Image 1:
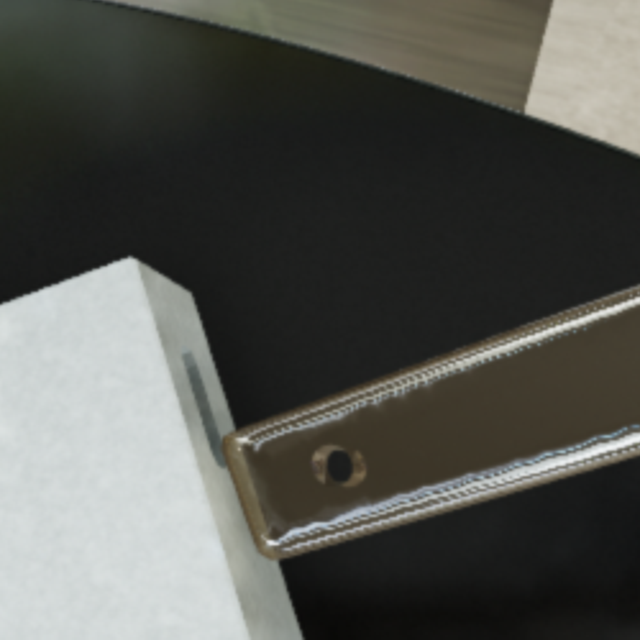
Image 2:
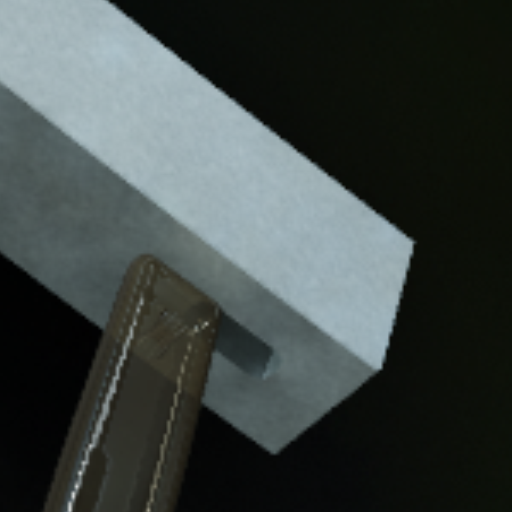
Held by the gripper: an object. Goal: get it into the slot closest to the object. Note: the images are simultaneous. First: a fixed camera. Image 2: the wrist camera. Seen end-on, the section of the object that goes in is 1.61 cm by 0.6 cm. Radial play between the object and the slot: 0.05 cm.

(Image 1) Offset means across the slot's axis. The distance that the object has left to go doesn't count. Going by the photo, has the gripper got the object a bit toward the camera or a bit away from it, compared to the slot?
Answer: A bit toward the camera, 5.0 mm.

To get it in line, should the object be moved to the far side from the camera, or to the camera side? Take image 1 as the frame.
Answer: To the far side from the camera, 5.0 mm.

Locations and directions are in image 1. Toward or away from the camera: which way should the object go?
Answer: Away from the camera

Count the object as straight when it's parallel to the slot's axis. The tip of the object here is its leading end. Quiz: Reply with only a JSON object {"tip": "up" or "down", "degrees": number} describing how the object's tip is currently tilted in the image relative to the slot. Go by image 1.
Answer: {"tip": "down", "degrees": 4}

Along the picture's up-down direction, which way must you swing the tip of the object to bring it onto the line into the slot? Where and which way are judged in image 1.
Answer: Upward

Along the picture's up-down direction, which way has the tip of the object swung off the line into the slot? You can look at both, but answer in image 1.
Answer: Downward

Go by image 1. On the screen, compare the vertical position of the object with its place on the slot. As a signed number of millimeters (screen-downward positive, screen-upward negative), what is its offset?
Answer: +12.4 mm

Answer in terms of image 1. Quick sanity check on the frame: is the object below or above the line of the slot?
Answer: Below

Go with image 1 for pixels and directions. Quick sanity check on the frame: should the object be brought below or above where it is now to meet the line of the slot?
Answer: Above

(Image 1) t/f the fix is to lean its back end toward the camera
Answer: false

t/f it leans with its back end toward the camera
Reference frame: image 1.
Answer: true

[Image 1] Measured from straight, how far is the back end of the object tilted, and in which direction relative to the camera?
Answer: 7°, toward the camera
